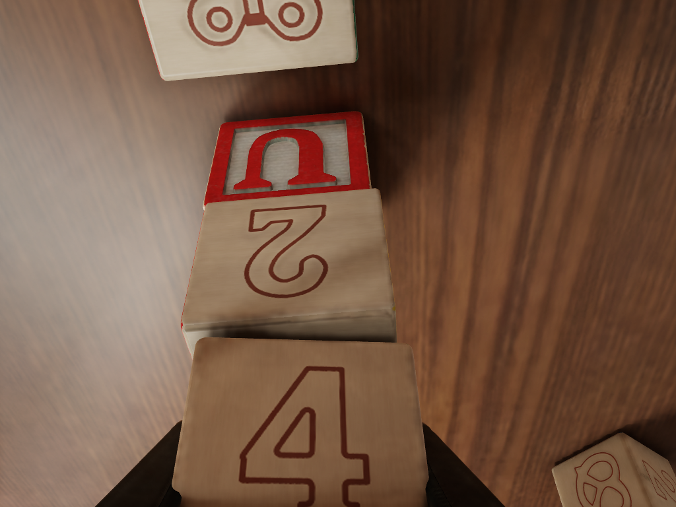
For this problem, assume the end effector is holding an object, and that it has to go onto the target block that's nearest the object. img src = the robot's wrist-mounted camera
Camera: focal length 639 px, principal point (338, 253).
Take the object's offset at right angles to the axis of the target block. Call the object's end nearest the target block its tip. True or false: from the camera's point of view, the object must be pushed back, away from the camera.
False

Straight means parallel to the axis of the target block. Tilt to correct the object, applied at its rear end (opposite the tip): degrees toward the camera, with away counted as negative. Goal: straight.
4°

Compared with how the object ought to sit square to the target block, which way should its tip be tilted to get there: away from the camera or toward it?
Away from the camera

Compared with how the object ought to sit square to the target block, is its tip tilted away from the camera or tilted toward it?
Toward it

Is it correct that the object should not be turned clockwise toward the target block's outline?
Yes

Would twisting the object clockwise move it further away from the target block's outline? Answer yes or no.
Yes
